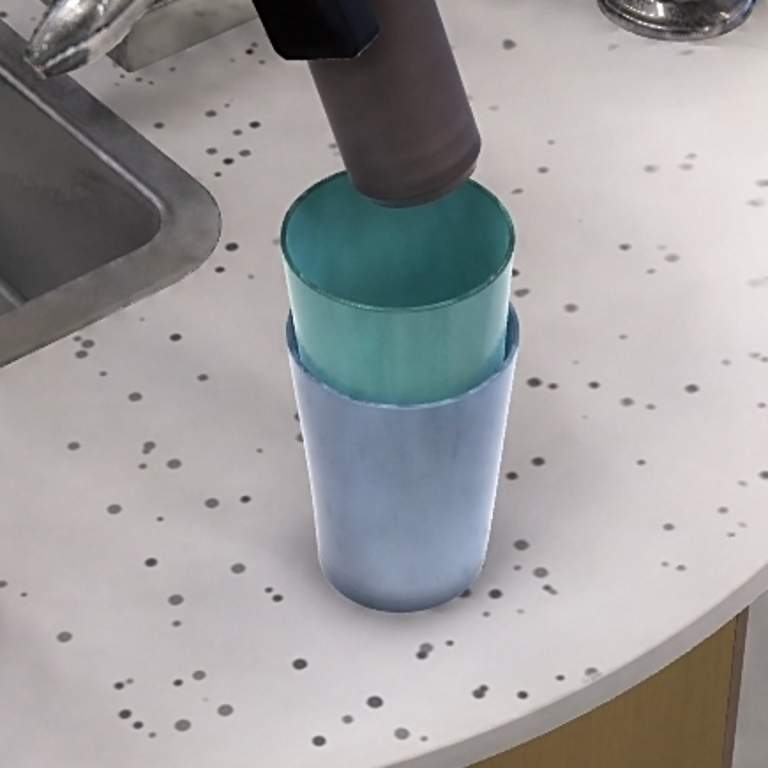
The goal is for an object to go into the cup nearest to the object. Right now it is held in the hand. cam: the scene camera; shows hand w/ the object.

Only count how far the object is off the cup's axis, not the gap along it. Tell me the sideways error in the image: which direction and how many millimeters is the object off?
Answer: Right, 5 mm

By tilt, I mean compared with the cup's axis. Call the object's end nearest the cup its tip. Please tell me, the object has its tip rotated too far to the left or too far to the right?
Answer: Too far to the right.

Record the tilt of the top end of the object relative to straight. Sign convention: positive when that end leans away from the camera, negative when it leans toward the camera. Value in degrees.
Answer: 6°

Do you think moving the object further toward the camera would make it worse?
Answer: No

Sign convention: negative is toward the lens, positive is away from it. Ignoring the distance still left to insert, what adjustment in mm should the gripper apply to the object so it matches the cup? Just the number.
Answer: -8

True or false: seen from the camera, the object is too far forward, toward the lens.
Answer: False
